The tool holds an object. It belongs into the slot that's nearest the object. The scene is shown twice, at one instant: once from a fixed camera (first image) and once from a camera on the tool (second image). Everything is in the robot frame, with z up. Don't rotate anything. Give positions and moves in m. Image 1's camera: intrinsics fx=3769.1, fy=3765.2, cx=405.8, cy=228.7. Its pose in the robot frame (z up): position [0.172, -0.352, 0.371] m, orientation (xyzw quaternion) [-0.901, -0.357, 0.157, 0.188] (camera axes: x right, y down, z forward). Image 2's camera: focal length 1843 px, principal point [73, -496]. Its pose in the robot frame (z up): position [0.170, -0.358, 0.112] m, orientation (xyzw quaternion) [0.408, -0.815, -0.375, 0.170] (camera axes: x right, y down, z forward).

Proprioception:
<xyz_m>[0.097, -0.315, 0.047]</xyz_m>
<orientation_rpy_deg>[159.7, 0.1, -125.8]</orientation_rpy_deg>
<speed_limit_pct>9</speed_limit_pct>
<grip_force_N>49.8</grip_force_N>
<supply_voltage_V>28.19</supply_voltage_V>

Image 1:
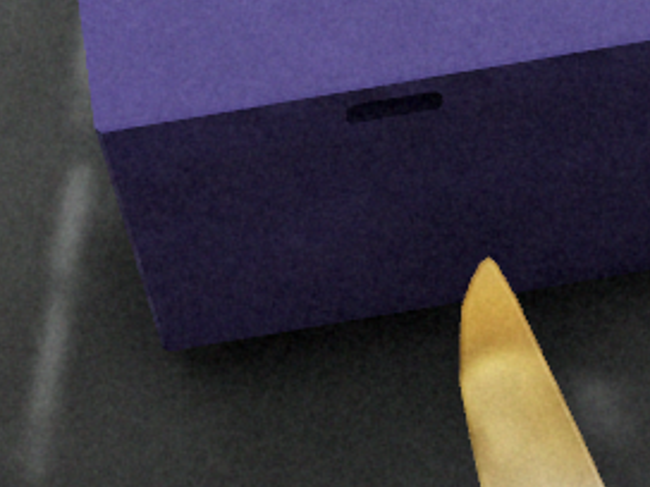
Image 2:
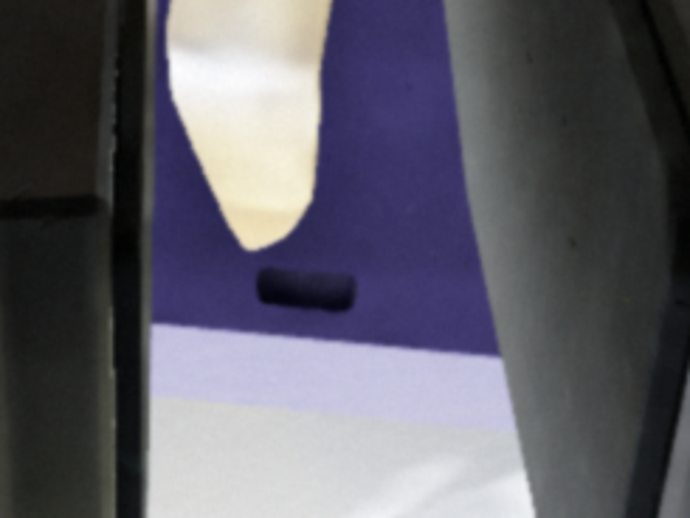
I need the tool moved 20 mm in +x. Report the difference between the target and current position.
[0.020, 0.000, 0.000]
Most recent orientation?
[159.7, 0.1, -125.8]
